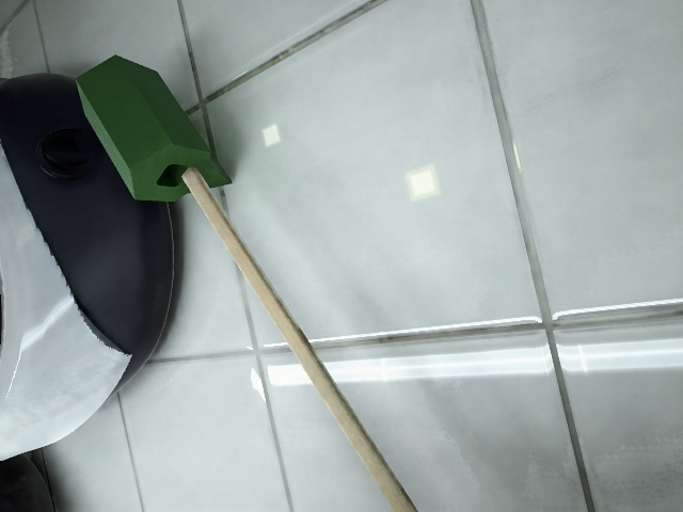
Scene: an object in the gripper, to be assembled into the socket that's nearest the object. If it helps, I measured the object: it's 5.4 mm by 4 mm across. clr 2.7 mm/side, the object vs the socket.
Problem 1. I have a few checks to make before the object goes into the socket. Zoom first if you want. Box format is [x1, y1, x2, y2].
[100, 110, 240, 250]
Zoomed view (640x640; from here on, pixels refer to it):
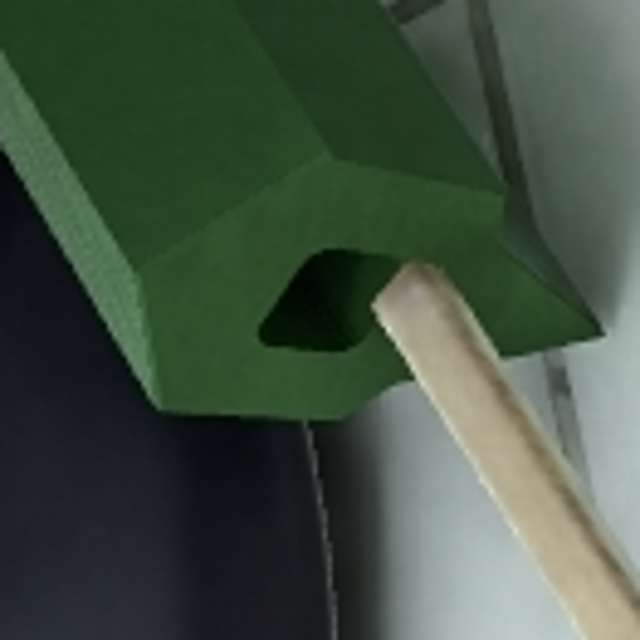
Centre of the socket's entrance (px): (335, 302)
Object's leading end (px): (408, 289)
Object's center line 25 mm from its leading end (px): (573, 546)
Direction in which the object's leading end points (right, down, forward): [-0.57, -0.79, 0.21]
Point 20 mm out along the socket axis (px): (461, 502)
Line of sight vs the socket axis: 54°
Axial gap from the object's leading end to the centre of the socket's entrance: 4.4 mm
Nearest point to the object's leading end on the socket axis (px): (362, 345)
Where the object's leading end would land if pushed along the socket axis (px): (381, 246)

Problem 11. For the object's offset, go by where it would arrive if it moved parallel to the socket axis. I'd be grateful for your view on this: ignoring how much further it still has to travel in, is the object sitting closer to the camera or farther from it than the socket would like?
closer

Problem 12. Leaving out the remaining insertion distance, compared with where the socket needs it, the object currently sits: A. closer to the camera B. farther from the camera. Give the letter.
A

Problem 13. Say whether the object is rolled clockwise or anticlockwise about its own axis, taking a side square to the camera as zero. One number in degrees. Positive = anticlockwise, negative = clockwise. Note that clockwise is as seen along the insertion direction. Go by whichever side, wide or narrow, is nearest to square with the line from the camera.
+32
